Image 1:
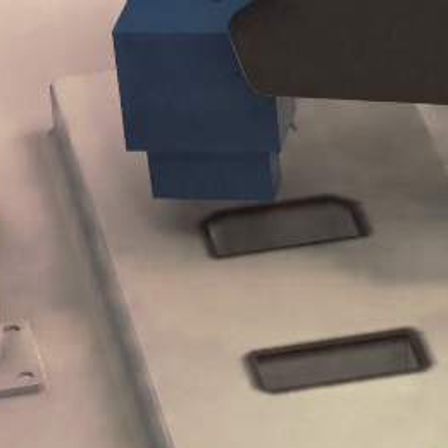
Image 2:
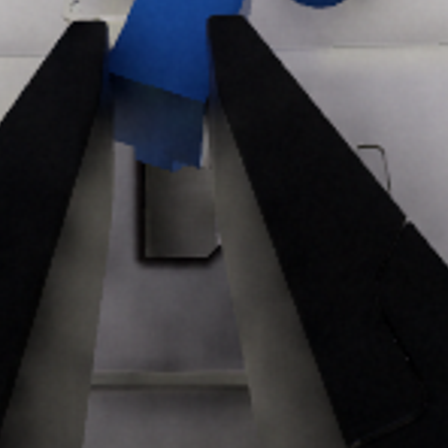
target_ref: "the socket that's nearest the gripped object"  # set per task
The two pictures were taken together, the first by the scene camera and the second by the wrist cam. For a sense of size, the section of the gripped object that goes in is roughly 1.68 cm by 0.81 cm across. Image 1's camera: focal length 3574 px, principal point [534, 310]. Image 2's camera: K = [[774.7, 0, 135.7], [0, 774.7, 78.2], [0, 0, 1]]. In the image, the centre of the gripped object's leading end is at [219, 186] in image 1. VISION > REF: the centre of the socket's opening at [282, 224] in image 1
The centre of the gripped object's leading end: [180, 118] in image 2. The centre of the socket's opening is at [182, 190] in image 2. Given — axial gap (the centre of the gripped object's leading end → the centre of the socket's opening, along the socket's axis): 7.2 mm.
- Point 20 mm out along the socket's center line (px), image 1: [274, 93]
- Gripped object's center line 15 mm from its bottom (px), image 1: [208, 86]
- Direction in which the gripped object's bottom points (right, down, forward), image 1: [0.05, 0.86, 0.51]
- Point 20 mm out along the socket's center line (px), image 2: [182, 132]
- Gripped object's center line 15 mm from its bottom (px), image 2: [181, 63]
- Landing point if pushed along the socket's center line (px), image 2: [180, 139]
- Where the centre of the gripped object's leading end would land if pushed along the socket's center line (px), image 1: [222, 232]
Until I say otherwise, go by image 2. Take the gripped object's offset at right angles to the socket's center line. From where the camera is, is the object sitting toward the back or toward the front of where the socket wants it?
back
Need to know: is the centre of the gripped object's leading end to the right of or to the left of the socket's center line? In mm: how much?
Left, 0.3 mm
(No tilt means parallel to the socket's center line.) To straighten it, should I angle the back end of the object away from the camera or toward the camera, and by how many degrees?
Toward the camera, 2 degrees
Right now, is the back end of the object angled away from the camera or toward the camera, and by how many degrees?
Away from the camera, 2 degrees
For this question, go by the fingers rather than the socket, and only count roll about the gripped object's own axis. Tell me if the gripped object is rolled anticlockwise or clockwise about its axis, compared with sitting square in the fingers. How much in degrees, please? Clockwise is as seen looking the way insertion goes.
Clockwise, 22 deg
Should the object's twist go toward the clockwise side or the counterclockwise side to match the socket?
counterclockwise
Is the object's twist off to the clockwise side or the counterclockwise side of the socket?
clockwise
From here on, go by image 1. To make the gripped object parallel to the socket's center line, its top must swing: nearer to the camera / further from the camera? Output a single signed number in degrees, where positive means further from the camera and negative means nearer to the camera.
0
